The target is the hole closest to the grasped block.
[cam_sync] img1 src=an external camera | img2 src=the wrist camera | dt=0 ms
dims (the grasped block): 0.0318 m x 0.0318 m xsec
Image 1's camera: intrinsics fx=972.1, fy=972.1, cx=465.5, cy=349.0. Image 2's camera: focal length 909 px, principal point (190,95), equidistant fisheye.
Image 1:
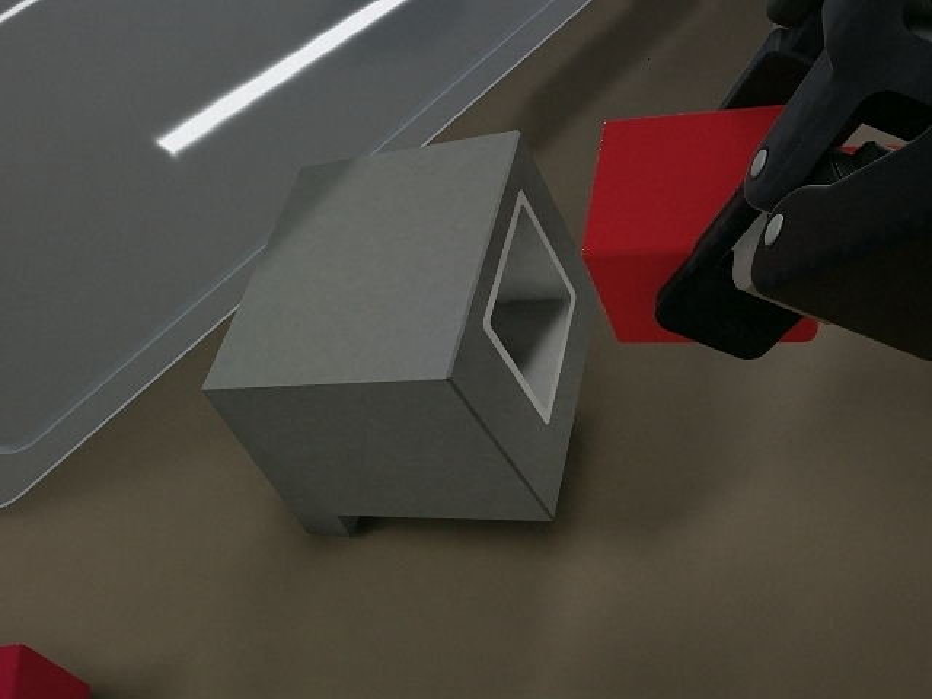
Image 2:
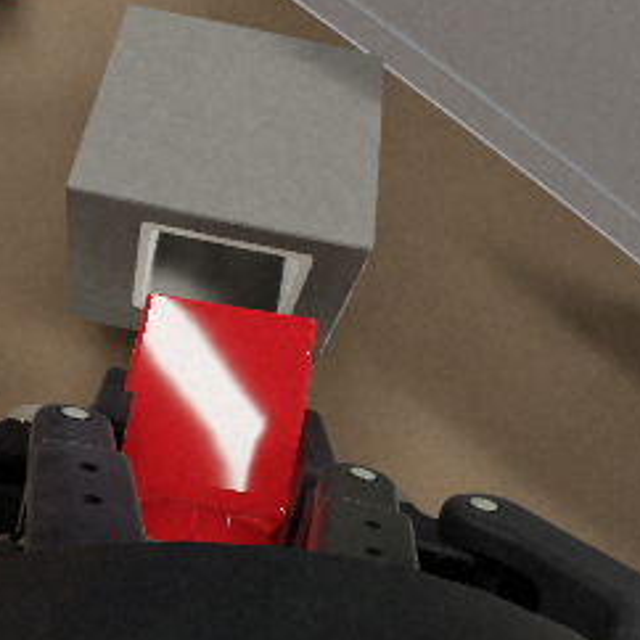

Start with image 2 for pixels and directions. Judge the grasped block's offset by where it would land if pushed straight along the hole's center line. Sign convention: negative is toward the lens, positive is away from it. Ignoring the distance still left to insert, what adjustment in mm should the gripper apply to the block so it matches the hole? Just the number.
16
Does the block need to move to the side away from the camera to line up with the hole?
Yes
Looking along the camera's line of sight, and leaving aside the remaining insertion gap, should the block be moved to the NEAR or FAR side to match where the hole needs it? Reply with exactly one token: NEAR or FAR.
FAR
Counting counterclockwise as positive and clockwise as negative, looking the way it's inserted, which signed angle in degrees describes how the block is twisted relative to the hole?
5.5°
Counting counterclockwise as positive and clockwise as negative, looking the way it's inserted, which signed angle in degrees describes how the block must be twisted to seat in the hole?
-5.5°
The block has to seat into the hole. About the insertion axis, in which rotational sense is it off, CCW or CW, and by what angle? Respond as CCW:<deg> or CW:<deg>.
CCW:5.5
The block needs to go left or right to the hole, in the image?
Left
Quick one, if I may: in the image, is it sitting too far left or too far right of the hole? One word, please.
right
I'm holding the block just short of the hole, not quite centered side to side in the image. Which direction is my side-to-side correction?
Leftward.
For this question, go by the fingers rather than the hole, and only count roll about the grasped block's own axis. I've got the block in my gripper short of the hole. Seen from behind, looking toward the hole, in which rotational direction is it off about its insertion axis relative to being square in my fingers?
Counter-clockwise
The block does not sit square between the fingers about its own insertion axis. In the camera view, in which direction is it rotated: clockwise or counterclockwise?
Counterclockwise
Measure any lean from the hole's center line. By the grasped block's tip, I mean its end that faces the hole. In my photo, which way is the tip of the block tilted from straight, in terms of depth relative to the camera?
Toward the camera
